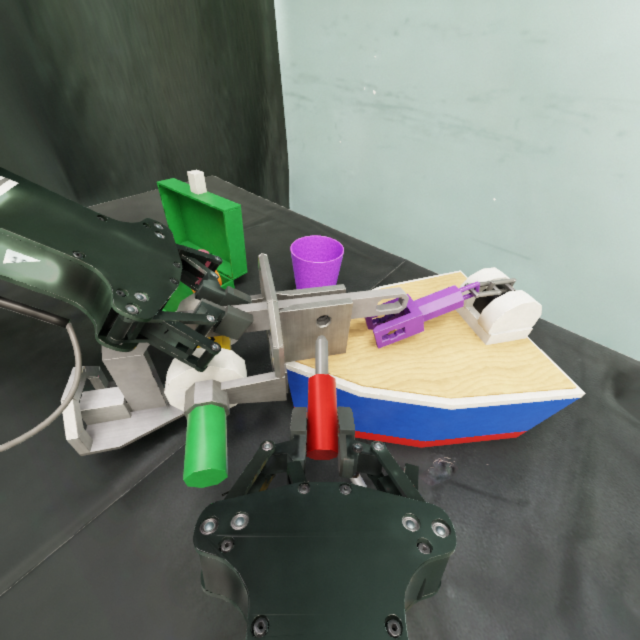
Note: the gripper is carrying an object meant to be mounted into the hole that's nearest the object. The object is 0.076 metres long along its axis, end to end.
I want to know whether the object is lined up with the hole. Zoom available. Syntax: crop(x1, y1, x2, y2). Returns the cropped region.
crop(260, 290, 360, 390)
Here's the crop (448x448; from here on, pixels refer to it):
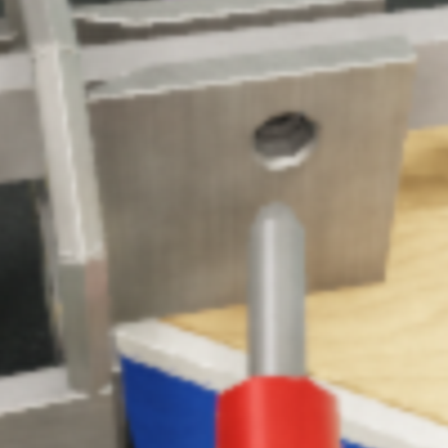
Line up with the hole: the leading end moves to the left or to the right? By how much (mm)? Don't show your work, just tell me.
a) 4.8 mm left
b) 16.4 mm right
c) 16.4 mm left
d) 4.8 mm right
d
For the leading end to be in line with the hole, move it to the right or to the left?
right
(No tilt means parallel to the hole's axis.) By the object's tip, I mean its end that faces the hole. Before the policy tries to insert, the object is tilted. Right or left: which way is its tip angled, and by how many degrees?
Right, 14.2 degrees
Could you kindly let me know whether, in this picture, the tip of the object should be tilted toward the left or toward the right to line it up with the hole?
The tip should be tilted toward the left.
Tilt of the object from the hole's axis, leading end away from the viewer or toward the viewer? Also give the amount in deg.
2.1° toward
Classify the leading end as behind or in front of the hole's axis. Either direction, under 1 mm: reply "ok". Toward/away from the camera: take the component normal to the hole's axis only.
behind
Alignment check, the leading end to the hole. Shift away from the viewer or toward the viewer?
toward
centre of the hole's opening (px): [285, 140]
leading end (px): [276, 210]
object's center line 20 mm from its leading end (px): [276, 323]
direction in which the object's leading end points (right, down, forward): [0.00, -0.75, 0.66]
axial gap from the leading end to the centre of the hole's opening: 11.4 mm
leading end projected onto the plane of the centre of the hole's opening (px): [258, 158]
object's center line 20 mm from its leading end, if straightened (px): [310, 312]
